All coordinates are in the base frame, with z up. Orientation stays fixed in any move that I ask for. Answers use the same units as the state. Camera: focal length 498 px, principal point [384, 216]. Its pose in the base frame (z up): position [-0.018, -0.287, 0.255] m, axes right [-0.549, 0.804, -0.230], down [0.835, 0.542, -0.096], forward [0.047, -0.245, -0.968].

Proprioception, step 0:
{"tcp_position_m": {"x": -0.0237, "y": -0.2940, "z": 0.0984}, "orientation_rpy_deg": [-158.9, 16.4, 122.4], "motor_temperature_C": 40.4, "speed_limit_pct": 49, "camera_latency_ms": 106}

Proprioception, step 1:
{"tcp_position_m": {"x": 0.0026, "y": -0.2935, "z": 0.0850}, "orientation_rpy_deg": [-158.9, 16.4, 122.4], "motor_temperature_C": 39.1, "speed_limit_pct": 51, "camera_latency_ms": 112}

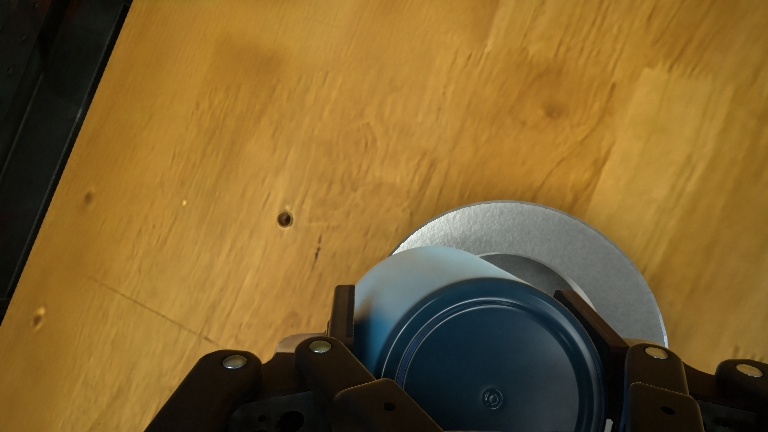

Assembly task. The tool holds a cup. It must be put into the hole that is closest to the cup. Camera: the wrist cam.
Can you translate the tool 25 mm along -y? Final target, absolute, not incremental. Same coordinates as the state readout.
{"x": 0.0026, "y": -0.3185, "z": 0.0850}
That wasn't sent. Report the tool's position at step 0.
{"x": -0.0237, "y": -0.2940, "z": 0.0984}
